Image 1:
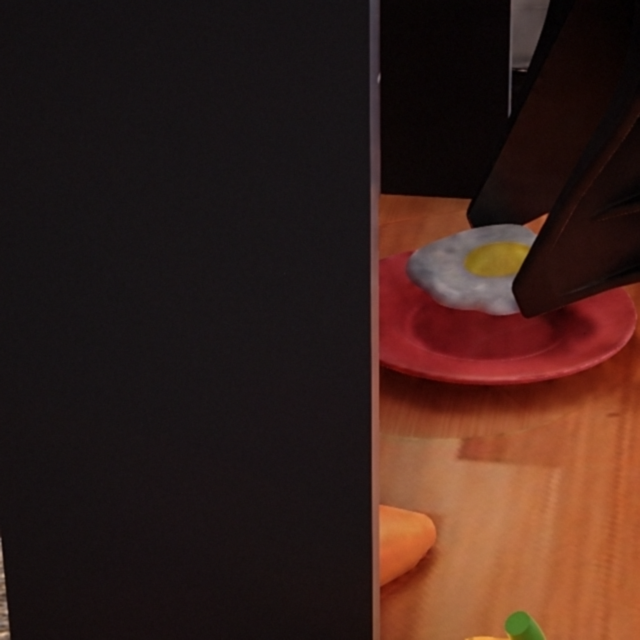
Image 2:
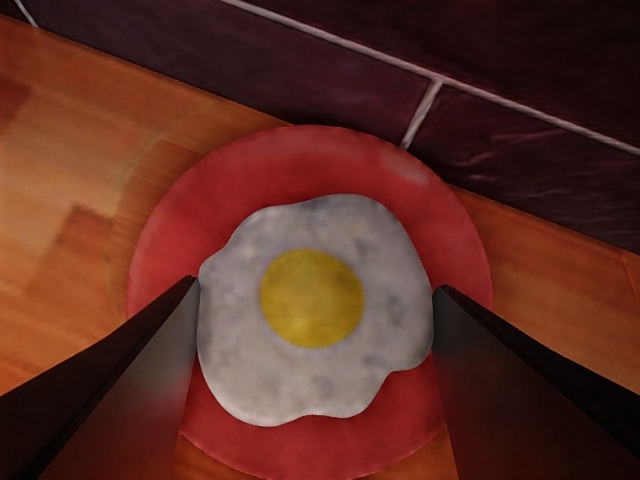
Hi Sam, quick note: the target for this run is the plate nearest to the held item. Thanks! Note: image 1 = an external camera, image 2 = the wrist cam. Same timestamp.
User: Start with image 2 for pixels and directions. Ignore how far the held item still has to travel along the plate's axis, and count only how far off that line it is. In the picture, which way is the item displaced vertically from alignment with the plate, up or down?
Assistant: Down

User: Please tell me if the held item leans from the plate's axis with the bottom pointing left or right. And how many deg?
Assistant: left, 0.6 degrees

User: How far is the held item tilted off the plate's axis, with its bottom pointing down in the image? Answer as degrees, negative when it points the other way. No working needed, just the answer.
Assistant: +4.4
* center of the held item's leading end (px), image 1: (501, 277)
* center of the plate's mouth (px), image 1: (483, 306)
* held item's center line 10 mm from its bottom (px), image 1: (499, 248)
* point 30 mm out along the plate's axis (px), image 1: (484, 219)
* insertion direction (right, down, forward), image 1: [0.02, 0.89, 0.45]
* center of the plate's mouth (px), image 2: (318, 289)
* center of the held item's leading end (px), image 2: (312, 303)
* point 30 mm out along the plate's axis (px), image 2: (327, 265)
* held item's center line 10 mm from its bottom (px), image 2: (315, 293)
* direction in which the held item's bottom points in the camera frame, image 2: [-0.08, 0.33, 0.94]
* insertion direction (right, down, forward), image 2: [-0.07, 0.26, 0.96]
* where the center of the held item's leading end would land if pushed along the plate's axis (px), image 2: (310, 308)
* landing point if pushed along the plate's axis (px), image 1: (500, 308)

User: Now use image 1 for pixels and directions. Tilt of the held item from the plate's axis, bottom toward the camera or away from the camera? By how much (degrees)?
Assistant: away, 0.6 degrees
